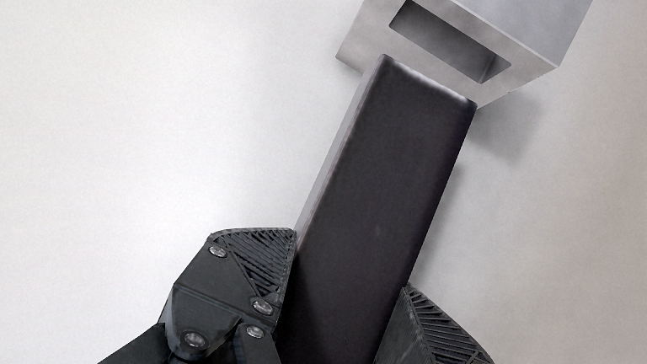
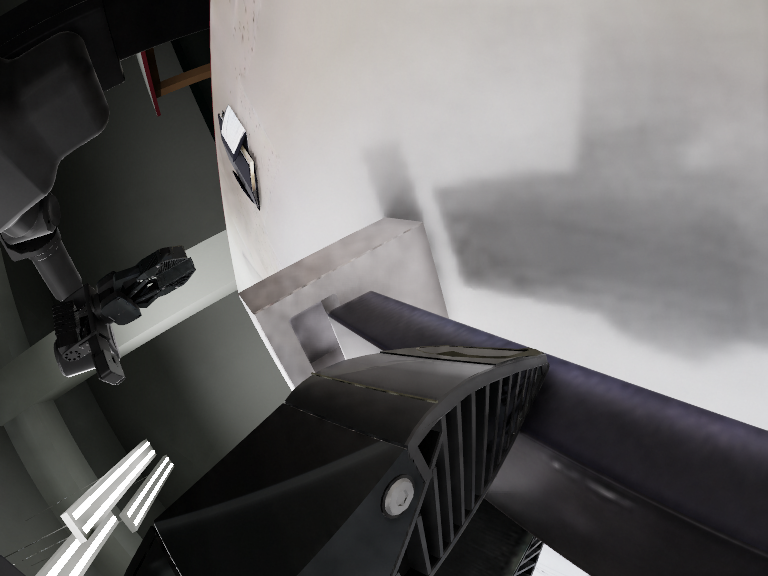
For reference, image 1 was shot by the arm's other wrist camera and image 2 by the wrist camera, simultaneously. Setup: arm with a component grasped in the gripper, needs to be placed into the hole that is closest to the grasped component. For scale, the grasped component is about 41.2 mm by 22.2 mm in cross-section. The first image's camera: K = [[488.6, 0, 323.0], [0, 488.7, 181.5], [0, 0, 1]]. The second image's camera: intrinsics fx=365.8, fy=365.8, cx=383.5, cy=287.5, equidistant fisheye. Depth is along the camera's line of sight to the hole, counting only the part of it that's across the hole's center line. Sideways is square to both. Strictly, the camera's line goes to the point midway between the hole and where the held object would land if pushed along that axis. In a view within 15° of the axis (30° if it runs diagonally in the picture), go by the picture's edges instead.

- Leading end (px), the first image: (419, 86)
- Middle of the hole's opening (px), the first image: (446, 44)
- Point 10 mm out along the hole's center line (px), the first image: (434, 66)
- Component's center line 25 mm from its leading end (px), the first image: (395, 144)
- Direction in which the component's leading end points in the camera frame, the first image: [0.40, -0.90, 0.17]
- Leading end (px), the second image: (364, 342)
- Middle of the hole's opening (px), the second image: (330, 345)
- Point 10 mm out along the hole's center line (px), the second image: (339, 353)
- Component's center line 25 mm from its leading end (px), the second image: (393, 361)
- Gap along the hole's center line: 14.3 mm
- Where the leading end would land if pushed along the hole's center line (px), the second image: (349, 331)
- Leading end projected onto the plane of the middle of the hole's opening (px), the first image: (436, 55)
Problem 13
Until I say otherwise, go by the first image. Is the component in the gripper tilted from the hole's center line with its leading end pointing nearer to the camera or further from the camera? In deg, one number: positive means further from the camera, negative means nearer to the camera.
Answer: 1
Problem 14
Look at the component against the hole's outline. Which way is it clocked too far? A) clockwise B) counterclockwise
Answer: A
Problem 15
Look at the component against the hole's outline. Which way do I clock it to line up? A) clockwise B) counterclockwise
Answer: B
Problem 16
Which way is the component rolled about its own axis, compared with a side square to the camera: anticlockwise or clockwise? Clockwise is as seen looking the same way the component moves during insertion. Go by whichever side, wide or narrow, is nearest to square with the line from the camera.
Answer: Clockwise
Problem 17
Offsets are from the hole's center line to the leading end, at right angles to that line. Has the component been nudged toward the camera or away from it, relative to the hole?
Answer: Away from it
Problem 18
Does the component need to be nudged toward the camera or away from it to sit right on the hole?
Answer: Toward it
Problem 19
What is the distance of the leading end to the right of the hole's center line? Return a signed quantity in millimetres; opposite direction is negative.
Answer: -1.2
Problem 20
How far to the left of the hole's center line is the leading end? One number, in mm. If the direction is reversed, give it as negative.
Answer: 1.2
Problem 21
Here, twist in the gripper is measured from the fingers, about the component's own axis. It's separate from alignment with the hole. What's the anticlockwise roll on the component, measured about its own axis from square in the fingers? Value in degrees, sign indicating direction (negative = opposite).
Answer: -5
